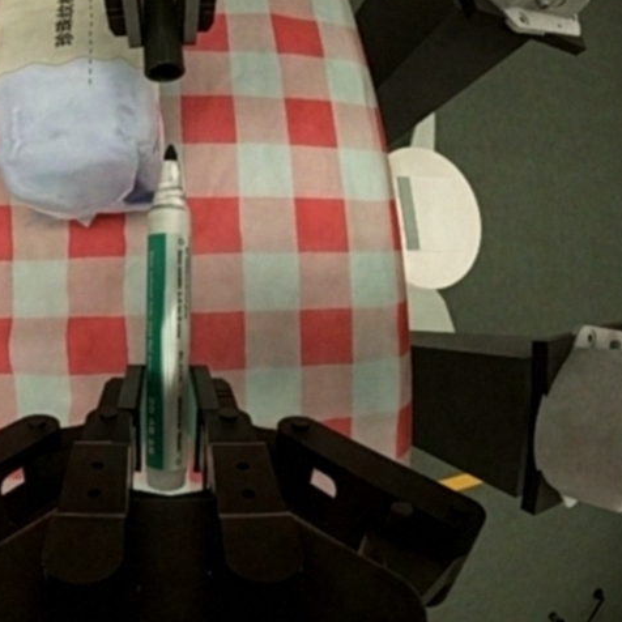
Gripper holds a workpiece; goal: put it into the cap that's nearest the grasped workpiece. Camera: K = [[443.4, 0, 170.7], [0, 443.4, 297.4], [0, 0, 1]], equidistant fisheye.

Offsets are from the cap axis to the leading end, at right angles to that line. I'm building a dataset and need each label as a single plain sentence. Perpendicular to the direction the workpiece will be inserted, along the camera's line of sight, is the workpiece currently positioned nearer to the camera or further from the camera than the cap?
It is positioned further from the camera.
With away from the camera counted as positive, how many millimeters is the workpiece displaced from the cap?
3 mm
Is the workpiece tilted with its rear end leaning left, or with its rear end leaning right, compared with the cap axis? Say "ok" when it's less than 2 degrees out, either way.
left
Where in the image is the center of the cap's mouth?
(164, 72)
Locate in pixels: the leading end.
(170, 144)
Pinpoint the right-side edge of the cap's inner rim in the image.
(181, 71)
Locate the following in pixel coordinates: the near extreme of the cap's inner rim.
(164, 64)
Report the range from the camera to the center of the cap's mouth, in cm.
18.0 cm
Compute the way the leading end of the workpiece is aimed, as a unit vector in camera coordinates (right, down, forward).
[0.01, -1.00, 0.03]
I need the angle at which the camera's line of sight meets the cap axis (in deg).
59
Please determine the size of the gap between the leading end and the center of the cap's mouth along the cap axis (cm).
3.0
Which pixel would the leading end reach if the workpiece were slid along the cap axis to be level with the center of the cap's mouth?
(165, 76)
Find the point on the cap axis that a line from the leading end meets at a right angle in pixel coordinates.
(170, 141)
